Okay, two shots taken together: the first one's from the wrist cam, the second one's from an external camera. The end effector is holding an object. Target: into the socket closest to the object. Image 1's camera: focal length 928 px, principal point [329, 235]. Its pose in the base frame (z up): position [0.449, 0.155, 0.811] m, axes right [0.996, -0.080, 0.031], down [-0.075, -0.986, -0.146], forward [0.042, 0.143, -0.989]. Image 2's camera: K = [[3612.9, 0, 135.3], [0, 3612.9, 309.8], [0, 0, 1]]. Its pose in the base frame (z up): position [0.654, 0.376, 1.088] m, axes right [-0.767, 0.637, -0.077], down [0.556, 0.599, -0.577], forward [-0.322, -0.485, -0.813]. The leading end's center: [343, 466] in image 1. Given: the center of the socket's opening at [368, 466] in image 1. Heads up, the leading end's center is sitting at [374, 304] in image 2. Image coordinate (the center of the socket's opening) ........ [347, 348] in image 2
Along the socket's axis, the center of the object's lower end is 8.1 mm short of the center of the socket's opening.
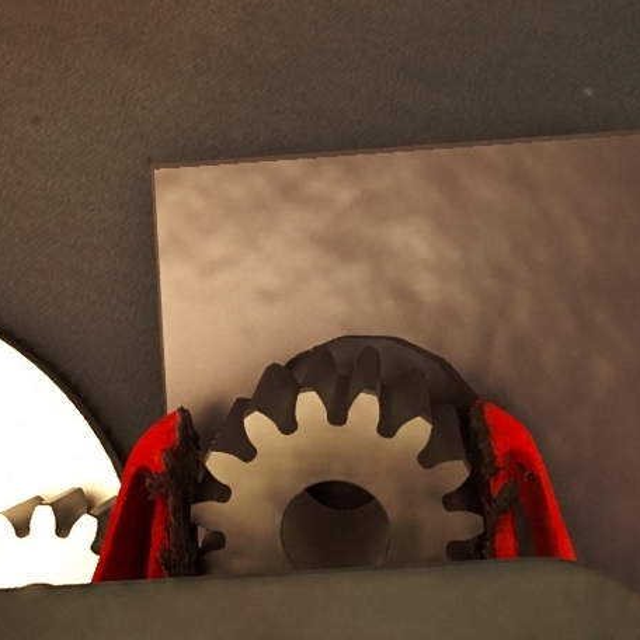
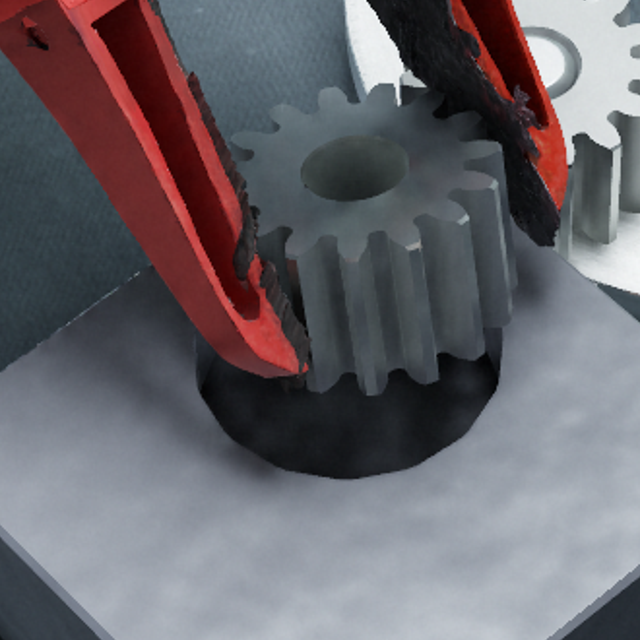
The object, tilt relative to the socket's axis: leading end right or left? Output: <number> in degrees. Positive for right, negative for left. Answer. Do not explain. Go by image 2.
5
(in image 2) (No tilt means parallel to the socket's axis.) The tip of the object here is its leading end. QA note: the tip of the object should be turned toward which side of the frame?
Left
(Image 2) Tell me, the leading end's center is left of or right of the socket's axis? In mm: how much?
Right, 4.4 mm
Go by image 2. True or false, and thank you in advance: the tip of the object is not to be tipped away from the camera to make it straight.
False
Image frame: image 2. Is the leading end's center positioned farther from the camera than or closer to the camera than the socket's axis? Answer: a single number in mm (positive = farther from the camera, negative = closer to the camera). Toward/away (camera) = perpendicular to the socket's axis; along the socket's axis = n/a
2.1
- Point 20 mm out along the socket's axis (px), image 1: [377, 478]
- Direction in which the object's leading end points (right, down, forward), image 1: [0.06, -0.13, 0.99]
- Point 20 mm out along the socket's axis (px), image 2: [343, 270]
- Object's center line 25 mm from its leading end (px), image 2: [354, 169]
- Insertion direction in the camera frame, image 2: [0.08, 0.58, 0.81]
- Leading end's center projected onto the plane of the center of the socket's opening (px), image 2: [376, 335]
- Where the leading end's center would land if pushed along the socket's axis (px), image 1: [341, 461]
